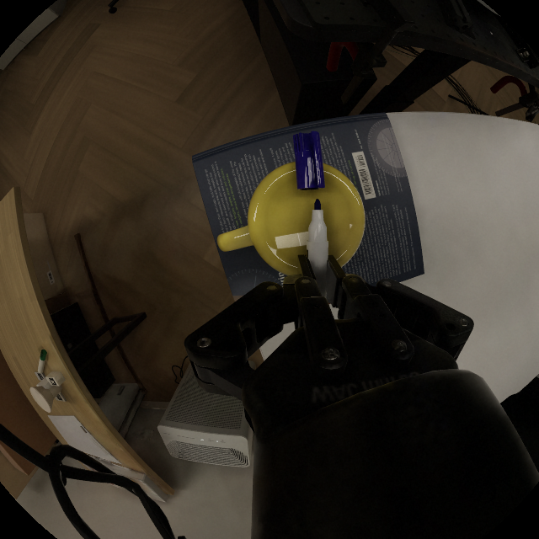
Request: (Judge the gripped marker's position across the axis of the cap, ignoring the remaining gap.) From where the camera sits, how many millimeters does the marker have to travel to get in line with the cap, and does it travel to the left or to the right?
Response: 5.2 mm, to the left

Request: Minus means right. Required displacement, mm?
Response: 5.2 mm

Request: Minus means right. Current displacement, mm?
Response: -5.2 mm

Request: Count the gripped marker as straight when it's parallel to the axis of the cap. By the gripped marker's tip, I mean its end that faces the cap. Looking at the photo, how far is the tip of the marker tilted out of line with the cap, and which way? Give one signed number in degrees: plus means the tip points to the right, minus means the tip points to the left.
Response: 3°

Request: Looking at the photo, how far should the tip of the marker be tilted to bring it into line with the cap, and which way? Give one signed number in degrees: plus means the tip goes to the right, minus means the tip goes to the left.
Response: -3°
